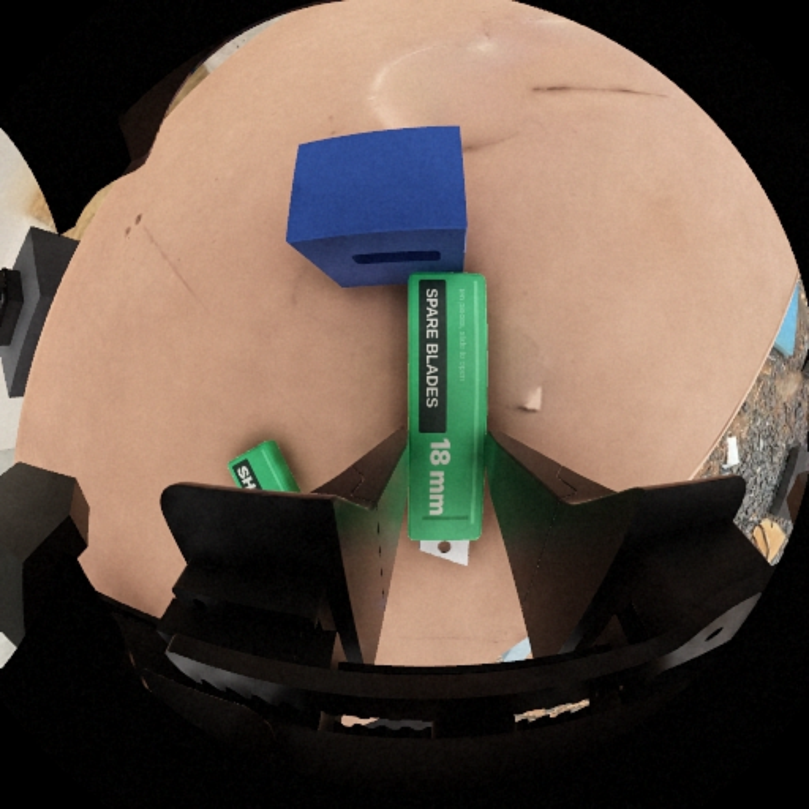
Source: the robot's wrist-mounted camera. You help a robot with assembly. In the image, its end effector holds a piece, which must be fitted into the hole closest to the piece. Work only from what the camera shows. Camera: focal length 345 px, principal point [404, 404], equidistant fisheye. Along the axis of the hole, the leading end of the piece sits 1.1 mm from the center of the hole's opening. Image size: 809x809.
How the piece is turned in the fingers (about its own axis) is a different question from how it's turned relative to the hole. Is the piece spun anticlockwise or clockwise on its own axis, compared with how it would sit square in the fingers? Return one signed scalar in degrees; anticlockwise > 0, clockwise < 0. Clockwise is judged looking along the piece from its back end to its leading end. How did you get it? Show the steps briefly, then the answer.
Across its leading end, its midline runs from [409, 274] to [483, 275]
Square in the fingers, that would run from [409, 274] to [483, 275]
So it's rolled about 0°
Answer: 0

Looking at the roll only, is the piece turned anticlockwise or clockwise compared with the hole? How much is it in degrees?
clockwise, 6 degrees

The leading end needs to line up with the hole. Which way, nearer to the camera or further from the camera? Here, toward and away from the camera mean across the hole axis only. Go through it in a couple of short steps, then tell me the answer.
Leading end at [446, 274], hole at [396, 257]
Gap along the axis ≈ 1.1 mm
Pushed straight in, it lands at [446, 271]
Its miss has a component of 14.6 px further from the camera
Scale that way ≈ 1.02 px/mm
Offset = 14.6 / 1.02 = 14.3 mm
Answer: nearer

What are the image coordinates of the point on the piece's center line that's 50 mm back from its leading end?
[447, 420]

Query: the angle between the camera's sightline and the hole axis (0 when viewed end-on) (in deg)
69 degrees

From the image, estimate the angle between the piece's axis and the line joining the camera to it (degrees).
72 degrees

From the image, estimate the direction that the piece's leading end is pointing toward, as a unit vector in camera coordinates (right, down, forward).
[0.00, -1.00, -0.05]

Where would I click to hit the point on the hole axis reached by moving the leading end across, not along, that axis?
[396, 260]

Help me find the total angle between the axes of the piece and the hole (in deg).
0 degrees
